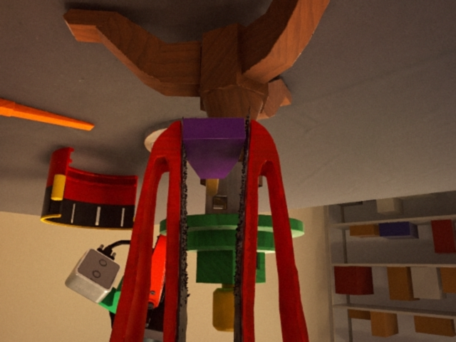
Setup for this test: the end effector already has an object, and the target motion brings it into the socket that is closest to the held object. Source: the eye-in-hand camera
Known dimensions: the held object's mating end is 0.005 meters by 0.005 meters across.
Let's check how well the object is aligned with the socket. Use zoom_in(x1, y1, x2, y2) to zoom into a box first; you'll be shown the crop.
zoom_in(170, 150, 270, 250)
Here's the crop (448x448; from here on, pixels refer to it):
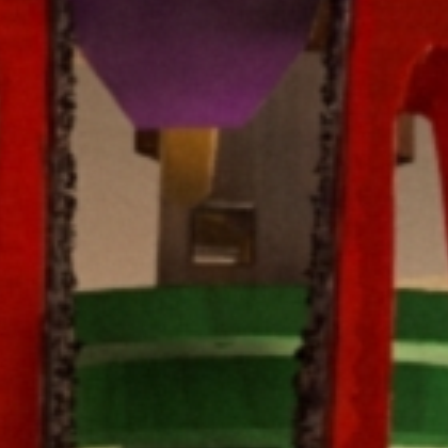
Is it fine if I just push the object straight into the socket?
No. Turn the object 3 degrees clockwise, as seen from its tail end. Move the object 3.8 mm right and 4.9 mm down in the image. Then slide it straight in.
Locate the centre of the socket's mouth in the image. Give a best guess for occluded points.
x=222, y=234
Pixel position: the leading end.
x=185, y=184
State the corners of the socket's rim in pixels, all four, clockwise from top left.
x=194, y=204, x=251, y=206, x=250, y=263, x=192, y=261
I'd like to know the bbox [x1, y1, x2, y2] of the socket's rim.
[192, 204, 251, 263]
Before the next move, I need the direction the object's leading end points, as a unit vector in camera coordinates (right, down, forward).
[-0.05, 0.28, 0.96]
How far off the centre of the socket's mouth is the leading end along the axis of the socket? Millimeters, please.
Can't tell exactly when looking along the axis: about 0 to 11 mm. A side view would help.
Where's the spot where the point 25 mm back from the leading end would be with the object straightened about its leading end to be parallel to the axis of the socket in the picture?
x=192, y=123
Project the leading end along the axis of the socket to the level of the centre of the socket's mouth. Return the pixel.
x=185, y=186
